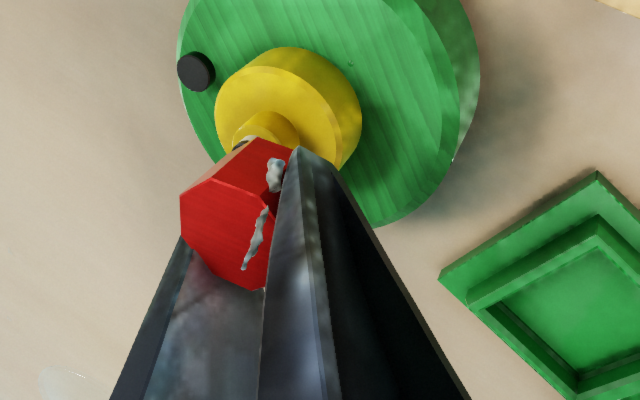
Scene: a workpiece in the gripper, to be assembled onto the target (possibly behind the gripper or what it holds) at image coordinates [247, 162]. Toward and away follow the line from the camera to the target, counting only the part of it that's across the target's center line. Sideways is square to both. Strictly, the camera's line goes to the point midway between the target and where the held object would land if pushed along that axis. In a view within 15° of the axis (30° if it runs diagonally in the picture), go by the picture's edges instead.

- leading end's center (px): (276, 191)
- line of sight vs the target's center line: 43.6°
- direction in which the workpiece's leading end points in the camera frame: [0.42, -0.51, 0.75]
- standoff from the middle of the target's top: 8.9 mm
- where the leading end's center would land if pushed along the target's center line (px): (298, 166)
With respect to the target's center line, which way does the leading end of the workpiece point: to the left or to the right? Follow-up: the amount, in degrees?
right, 1.2°
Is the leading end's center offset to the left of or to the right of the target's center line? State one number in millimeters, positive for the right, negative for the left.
7.4
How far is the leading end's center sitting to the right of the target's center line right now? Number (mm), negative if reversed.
7.4
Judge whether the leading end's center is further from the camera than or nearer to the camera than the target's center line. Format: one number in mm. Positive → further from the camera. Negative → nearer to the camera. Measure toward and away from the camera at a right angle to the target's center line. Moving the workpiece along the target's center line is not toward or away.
-8.1
